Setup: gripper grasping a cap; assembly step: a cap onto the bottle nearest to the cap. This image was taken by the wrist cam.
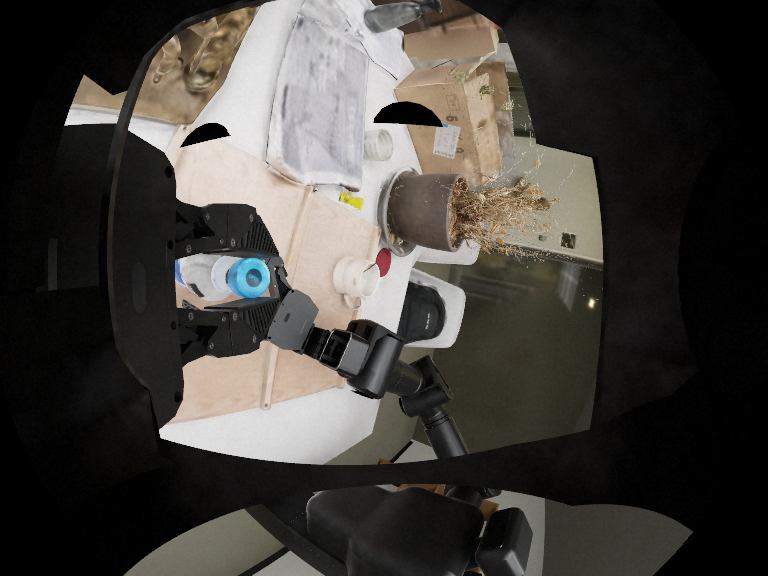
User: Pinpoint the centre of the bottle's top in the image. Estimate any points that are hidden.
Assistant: [236, 277]
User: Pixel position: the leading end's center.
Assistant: [244, 277]
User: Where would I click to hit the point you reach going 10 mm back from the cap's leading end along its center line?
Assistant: [250, 277]
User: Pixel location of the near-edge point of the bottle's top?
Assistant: [224, 272]
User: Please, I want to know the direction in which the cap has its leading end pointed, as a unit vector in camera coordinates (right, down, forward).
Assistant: [-0.81, -0.03, 0.59]
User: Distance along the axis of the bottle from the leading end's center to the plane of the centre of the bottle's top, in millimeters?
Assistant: 14 mm
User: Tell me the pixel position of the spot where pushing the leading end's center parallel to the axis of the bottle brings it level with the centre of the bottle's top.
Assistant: [236, 275]
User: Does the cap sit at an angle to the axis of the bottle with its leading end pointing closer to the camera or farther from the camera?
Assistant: Farther
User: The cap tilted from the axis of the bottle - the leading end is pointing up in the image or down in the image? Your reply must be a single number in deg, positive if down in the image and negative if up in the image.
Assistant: +8
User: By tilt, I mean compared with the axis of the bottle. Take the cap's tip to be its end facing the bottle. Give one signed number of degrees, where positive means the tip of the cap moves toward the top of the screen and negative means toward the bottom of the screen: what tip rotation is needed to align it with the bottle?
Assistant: 8
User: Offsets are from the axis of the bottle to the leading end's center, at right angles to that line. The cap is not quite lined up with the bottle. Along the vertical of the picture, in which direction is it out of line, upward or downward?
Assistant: Upward
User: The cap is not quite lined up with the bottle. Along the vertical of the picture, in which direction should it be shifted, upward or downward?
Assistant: Downward
